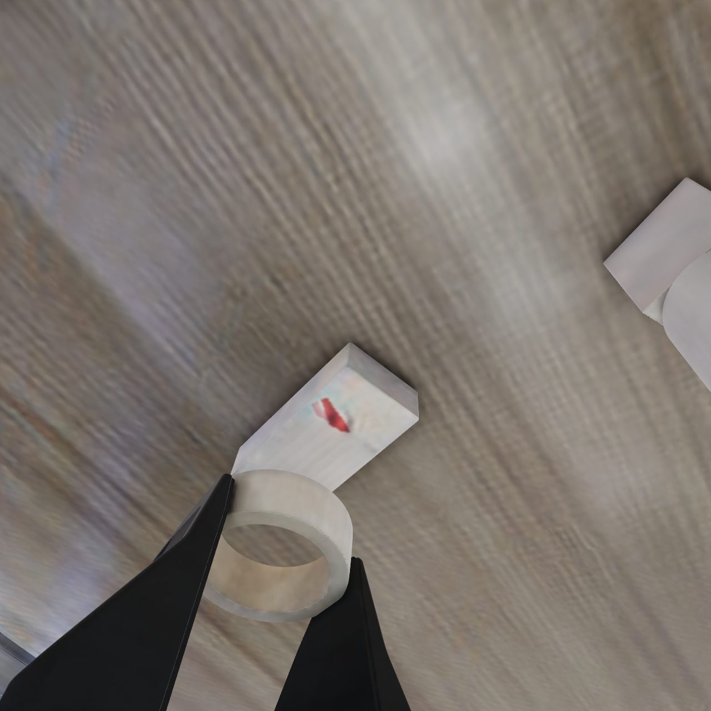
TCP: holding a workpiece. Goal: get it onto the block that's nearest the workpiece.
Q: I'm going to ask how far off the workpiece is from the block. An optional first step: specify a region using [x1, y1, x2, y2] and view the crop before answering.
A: [140, 321, 530, 711]
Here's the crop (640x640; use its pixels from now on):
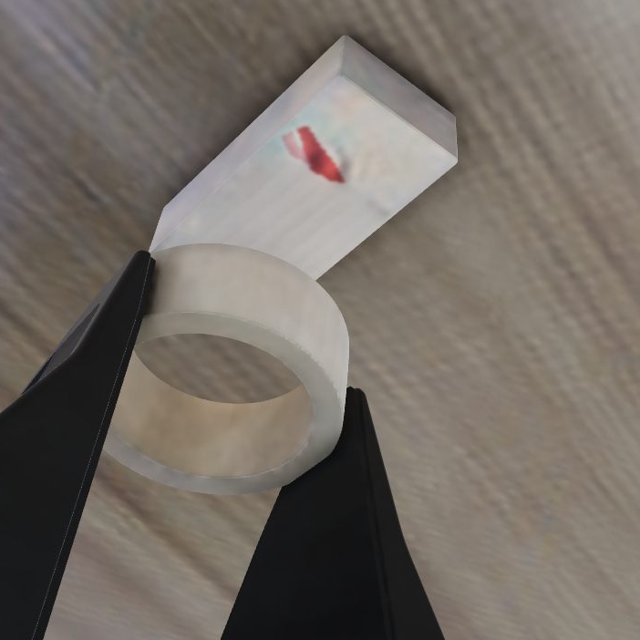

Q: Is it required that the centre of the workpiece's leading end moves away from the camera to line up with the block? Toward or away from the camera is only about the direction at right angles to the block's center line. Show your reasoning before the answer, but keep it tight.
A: Leading end at (224, 336), block at (295, 212)
Gap along the axis ≈ 30.7 mm
Pushed straight on, it lands at (255, 217)
Its miss has a component of 13.6 px away from the camera
Scale that way ≈ 3.97 px/mm
Offset = 13.6 / 3.97 = 3.4 mm
=> no

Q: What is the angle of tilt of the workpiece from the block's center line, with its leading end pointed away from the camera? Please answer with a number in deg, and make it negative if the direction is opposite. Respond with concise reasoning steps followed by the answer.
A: If it were straight, the workpiece would be seen about 48° from end-on
It's seen about 48° from end-on
Its back end leans 48 - 48 = 0°
=> 0
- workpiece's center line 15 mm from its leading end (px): (207, 410)
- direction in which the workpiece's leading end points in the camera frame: [0.06, -0.51, 0.86]
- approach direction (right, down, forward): [0.08, -0.51, 0.86]
